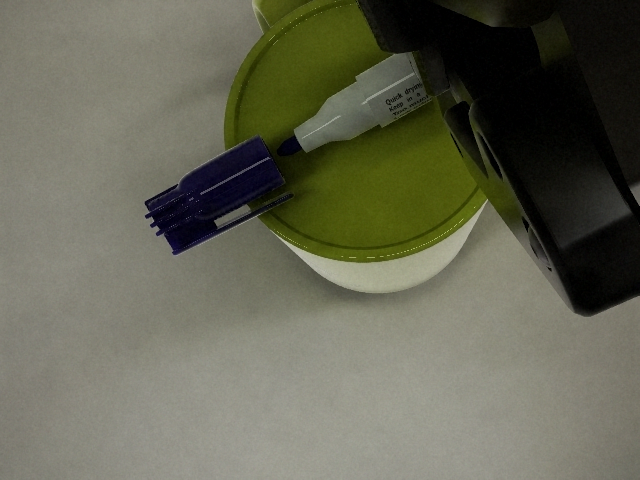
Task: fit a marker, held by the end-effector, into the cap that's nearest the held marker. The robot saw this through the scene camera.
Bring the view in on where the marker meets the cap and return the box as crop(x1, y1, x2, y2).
crop(250, 90, 370, 210)
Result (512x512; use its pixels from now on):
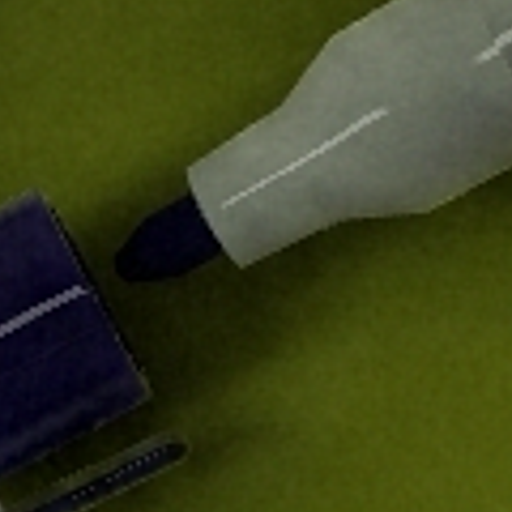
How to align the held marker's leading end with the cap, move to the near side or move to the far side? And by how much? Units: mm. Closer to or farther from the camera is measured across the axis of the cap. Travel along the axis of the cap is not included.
Can't tell exactly from this view: somewhere between 7.0 mm to the near side and 23.0 mm to the far side. A closer look or another angle would help.
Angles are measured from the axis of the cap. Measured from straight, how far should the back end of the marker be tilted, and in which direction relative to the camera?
11°, away from the camera
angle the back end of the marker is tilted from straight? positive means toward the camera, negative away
+11°
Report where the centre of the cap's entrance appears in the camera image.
(96, 291)
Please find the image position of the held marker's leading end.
(115, 273)
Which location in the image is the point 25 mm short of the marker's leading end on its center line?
(457, 81)
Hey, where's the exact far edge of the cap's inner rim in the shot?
(99, 289)
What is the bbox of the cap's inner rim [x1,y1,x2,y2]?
[47, 200, 145, 380]
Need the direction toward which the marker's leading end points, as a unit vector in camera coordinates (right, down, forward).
[-0.87, 0.45, 0.22]
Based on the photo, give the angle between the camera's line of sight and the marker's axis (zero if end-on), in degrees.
78°
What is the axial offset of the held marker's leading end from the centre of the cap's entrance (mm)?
1.7 mm
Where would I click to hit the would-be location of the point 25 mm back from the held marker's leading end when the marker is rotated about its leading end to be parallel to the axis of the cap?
(458, 88)
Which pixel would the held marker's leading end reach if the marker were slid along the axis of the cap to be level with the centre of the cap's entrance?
(92, 286)
